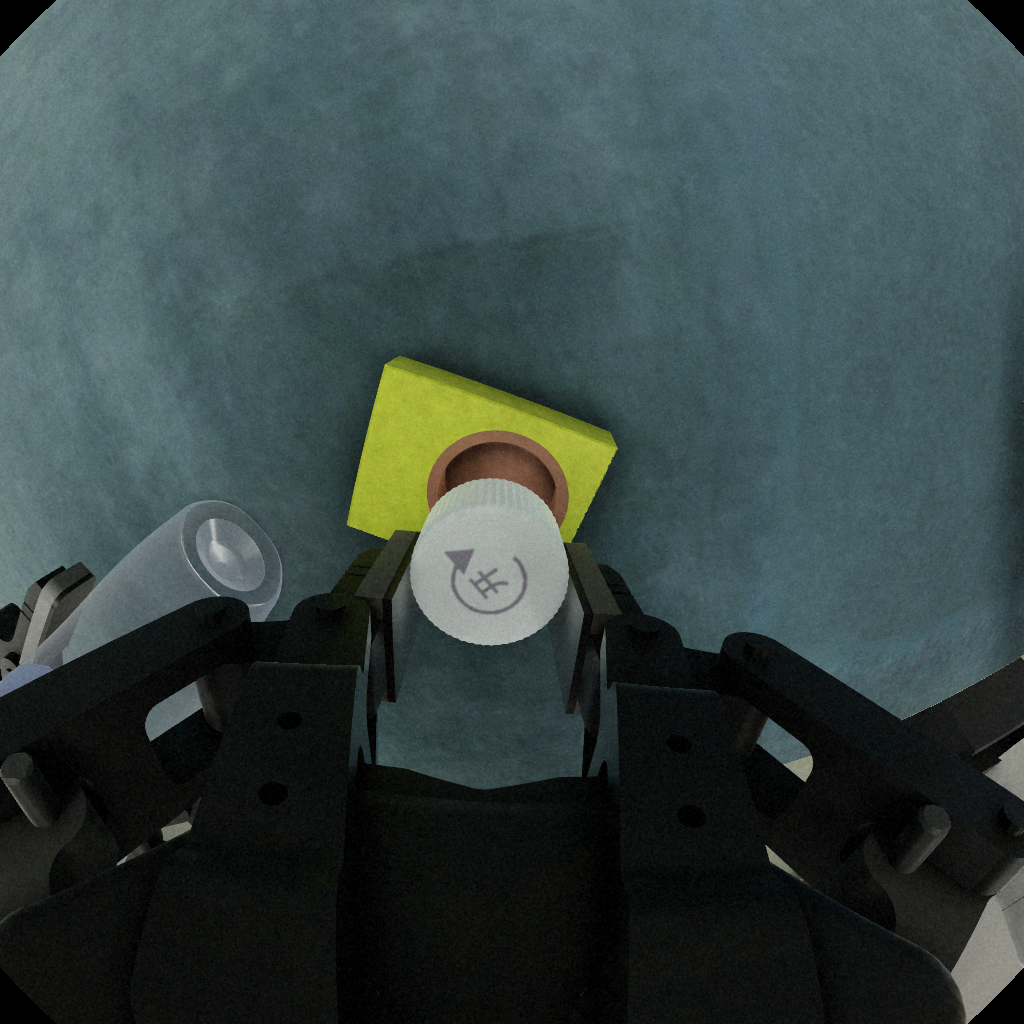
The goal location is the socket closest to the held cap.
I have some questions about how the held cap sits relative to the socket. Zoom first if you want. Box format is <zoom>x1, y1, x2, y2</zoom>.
<zoom>390, 400, 670, 680</zoom>
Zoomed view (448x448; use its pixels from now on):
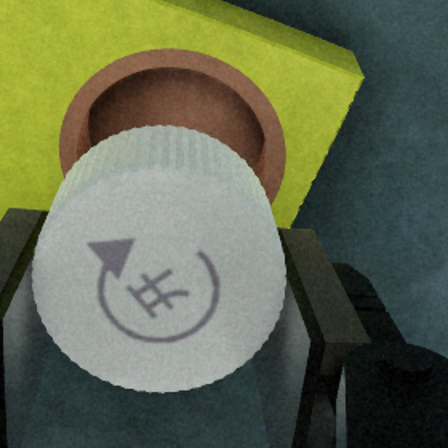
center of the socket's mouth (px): (171, 157)
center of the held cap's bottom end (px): (161, 232)
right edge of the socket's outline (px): (265, 174)
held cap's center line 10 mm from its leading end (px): (159, 261)
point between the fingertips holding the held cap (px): (156, 297)
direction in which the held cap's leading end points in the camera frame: [-0.02, -0.32, 0.95]
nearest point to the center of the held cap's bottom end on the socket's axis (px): (157, 231)
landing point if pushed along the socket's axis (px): (174, 158)
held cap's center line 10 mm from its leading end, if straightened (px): (154, 271)
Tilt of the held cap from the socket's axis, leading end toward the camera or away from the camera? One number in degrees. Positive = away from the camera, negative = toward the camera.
10
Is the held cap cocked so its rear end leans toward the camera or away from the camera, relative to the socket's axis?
toward
